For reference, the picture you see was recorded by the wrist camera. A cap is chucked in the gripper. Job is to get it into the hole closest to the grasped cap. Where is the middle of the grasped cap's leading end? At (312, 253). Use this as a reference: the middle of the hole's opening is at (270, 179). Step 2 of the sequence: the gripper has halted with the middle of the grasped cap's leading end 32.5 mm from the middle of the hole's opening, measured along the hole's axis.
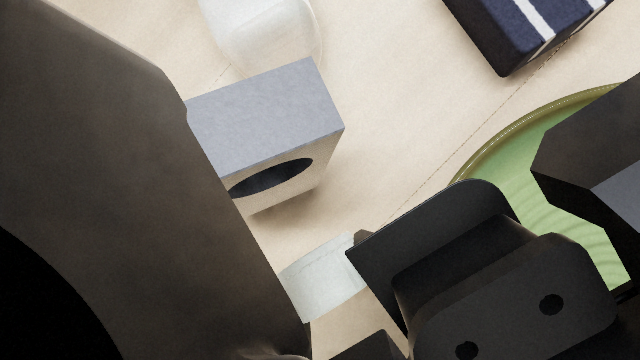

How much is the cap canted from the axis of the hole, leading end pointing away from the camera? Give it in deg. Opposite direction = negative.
6
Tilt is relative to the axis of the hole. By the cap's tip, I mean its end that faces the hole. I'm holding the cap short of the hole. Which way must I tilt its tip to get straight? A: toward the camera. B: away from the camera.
A
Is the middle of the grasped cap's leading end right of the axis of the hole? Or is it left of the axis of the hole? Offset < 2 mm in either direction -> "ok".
Right
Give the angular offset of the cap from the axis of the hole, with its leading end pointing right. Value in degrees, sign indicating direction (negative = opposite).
-7
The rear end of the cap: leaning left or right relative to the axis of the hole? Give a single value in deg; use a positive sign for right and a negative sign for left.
7
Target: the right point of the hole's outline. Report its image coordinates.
(312, 160)
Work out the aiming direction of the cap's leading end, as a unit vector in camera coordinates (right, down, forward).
[-0.52, -0.82, 0.23]
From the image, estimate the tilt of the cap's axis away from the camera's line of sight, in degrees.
87
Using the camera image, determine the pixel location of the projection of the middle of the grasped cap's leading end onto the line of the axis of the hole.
(303, 257)
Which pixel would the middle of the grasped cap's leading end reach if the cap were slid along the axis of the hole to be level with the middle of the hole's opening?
(278, 175)
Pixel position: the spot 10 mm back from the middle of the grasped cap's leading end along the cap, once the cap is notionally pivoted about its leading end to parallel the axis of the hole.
(323, 278)
